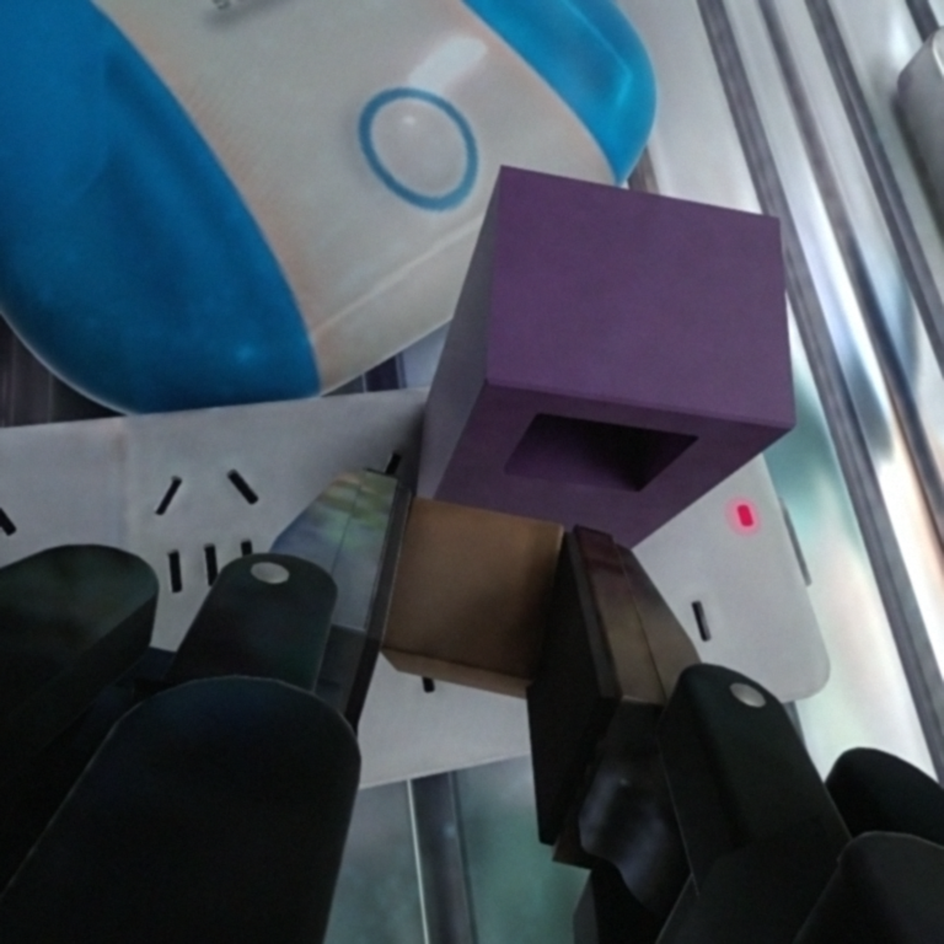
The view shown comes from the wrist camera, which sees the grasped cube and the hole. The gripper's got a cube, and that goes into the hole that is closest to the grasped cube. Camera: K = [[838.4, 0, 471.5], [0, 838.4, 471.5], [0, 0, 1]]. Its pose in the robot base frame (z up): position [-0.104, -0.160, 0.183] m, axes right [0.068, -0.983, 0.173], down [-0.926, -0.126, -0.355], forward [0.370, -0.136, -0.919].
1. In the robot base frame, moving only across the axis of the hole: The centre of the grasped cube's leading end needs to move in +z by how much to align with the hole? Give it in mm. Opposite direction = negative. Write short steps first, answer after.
Move right ≈ 13.4 mm, along [0.00, -0.97, 0.23]
Move away from the camera ≈ -4.9 mm, along [0.00, -0.23, -0.97]
z: 13.4 × 0.23 + -4.9 × -0.97 = 7.8 mm
=> 7.8
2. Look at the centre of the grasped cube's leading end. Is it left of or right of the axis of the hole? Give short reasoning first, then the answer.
Leading end at (490, 532), hole at (593, 456)
Gap along the axis ≈ 9.8 mm
Pushed straight in, it lands at (494, 466)
Its miss has a component of 98.4 px left
Scale that way ≈ 7.33 px/mm
Offset = 98.4 / 7.33 = 13.4 mm
=> Left
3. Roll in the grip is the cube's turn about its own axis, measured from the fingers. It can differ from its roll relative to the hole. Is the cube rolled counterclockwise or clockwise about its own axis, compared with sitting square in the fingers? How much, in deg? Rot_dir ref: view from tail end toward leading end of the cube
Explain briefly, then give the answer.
Across its leading end, its midline runs from (420, 519) to (561, 546)
Square in the fingers, that would run from (420, 513) to (558, 551)
So it's rolled about 14° counterclockwise
=> Counterclockwise, 14°
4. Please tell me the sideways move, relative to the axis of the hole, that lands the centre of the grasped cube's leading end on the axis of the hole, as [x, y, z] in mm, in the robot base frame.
[0.0, -11.9, 7.9]
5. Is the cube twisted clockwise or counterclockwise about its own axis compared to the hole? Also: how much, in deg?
Counterclockwise, 14°
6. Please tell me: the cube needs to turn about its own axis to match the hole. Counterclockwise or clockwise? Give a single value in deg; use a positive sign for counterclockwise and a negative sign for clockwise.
-14
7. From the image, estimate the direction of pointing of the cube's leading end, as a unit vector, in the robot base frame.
[0.99, -0.15, 0.03]
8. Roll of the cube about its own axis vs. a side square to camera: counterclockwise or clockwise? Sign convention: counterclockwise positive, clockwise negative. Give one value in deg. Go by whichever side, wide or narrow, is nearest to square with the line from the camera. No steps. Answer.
6
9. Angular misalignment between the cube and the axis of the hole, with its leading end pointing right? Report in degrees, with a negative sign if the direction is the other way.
9
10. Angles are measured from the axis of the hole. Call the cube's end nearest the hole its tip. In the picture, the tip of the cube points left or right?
right
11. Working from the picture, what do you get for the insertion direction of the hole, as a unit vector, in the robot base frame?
[1.00, 0.00, 0.00]
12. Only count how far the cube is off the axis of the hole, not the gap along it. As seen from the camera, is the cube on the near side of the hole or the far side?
far
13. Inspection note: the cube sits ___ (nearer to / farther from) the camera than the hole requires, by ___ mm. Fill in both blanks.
Farther from, 4.9 mm
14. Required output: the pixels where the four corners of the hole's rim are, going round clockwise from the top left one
(537, 412), (700, 436), (638, 492), (499, 473)
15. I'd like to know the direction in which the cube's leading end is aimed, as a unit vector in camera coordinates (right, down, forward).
[0.22, -0.91, 0.36]
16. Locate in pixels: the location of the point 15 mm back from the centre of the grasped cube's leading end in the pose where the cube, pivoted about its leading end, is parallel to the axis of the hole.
(483, 643)
